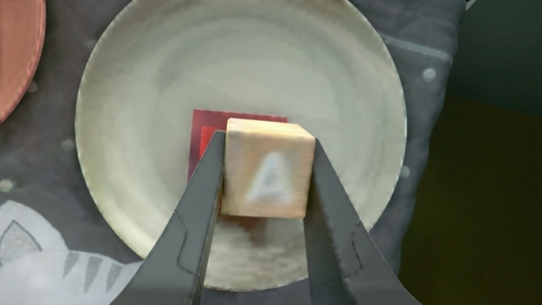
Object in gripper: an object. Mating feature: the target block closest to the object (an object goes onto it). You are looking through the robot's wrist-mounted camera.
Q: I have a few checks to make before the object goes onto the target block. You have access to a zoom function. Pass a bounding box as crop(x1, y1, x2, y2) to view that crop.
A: crop(160, 50, 360, 250)
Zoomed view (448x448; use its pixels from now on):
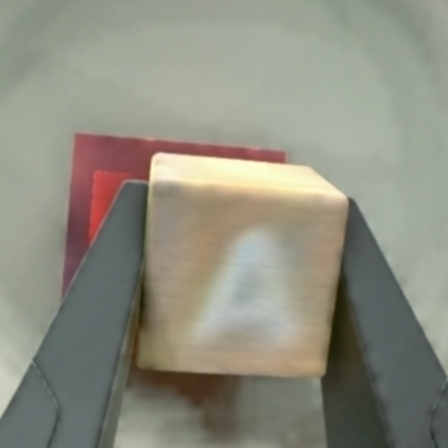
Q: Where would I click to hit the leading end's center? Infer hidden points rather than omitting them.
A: [225, 236]
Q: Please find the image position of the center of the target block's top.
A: [165, 254]
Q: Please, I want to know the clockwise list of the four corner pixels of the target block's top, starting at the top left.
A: [93, 169], [250, 183], [236, 337], [81, 325]
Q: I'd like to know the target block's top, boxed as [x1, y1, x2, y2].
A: [81, 169, 250, 337]
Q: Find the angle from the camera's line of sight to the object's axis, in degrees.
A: 15°
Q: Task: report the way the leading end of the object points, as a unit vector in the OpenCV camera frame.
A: [-0.11, -0.24, 0.97]
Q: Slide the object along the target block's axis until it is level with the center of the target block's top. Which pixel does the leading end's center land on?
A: [225, 235]
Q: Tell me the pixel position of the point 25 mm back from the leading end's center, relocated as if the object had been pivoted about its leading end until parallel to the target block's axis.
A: [227, 243]
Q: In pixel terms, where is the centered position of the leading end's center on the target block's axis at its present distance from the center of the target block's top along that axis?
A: [163, 256]
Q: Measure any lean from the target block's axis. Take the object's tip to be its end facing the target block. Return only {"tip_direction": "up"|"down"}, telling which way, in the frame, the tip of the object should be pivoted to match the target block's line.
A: {"tip_direction": "down"}
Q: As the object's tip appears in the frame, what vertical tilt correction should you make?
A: Tip tilted down
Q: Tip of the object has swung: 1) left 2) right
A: 1
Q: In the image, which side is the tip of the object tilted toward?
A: Left
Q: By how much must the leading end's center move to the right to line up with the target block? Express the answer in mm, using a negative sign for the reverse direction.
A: -11.5
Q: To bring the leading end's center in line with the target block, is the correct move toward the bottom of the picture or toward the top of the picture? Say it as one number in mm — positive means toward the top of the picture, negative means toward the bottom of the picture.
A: -3.6
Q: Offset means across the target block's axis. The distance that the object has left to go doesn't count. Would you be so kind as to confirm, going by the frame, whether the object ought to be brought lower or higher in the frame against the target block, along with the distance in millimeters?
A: Lower, 3.6 mm
